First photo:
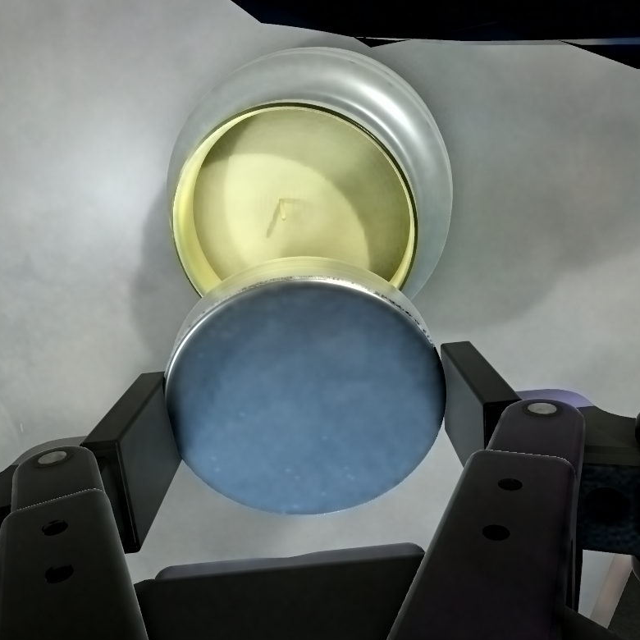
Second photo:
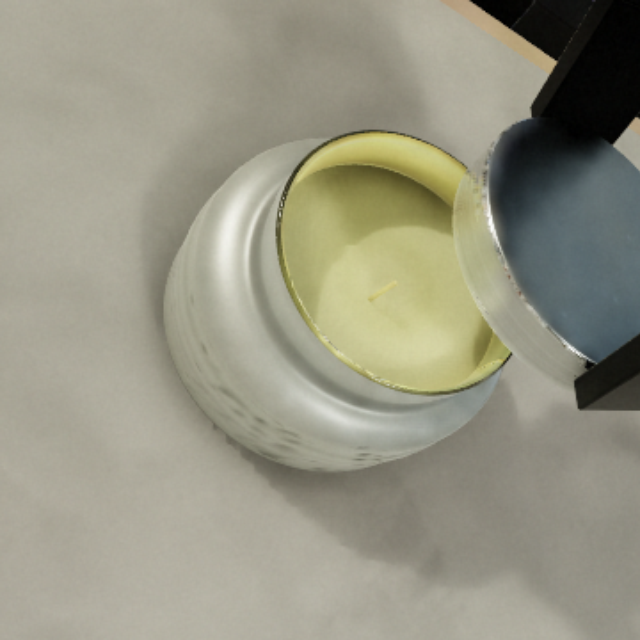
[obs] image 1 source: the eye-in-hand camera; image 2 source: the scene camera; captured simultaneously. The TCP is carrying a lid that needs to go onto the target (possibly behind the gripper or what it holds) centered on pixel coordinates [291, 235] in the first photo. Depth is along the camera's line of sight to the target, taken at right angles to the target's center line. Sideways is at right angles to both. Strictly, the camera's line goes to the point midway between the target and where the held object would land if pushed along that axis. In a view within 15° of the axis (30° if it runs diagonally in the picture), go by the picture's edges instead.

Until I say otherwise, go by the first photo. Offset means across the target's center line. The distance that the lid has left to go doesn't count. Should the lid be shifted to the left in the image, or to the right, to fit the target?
It should be shifted to the left.

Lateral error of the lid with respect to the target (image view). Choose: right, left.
Right

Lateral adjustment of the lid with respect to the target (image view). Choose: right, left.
Left

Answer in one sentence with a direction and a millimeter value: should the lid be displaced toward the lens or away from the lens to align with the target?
It should be displaced 29 mm toward the lens.

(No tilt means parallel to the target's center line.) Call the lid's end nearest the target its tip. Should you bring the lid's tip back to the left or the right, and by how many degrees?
The right, 9°
